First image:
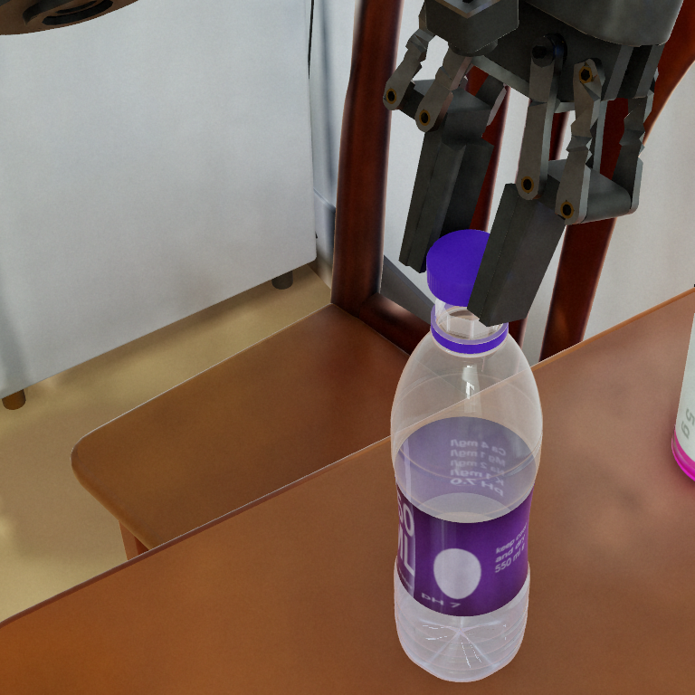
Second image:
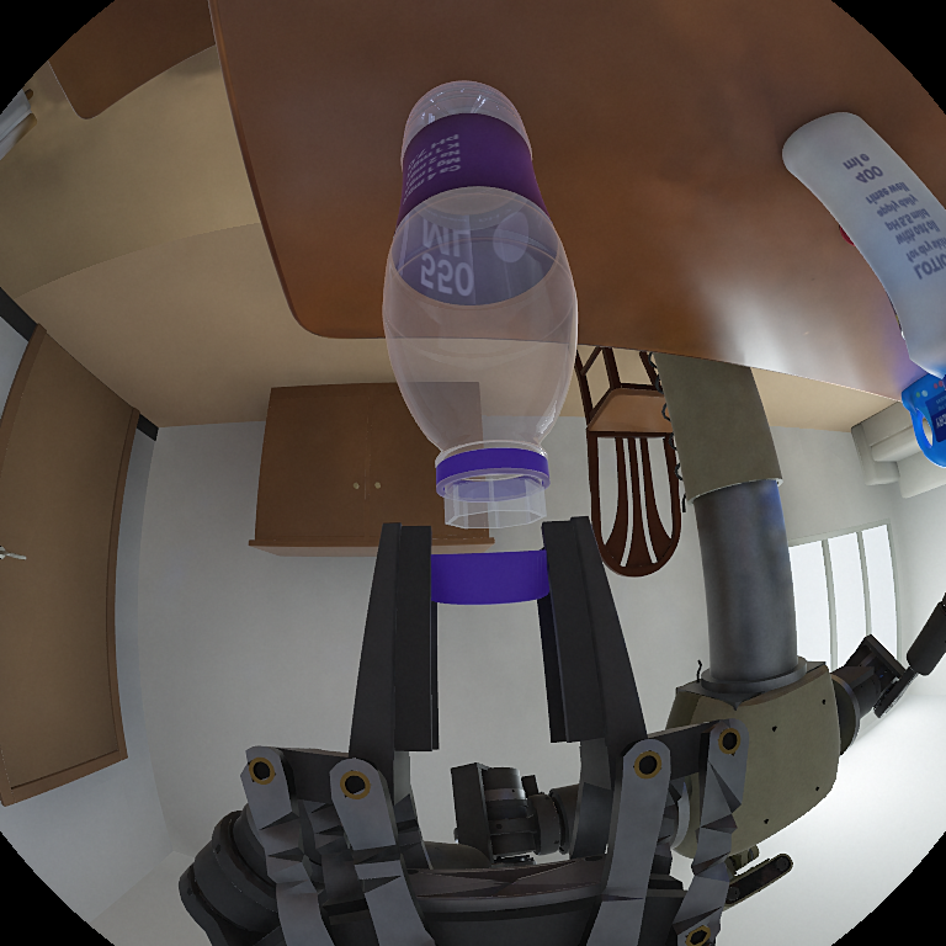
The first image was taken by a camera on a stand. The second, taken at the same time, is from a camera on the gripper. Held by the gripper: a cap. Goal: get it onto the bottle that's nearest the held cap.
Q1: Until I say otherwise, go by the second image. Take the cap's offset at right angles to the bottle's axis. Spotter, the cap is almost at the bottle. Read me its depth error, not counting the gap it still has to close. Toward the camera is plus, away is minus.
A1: +2 mm

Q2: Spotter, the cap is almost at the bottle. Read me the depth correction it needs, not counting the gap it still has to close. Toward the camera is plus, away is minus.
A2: -2 mm

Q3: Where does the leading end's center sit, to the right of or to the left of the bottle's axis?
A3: left

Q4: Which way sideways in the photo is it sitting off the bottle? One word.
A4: left
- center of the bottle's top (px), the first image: (470, 299)
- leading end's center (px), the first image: (468, 277)
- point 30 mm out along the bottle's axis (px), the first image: (472, 241)
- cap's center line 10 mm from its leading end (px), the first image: (466, 259)
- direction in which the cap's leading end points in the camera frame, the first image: [0.13, 0.68, 0.72]
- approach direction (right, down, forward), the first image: [0.04, 0.72, 0.69]
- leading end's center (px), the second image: (486, 552)
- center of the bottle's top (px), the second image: (495, 520)
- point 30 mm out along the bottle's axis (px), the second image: (502, 632)
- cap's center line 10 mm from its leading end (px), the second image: (488, 590)
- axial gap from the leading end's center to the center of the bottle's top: 9 mm
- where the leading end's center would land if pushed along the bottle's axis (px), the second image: (484, 519)
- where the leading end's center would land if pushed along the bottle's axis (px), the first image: (468, 294)
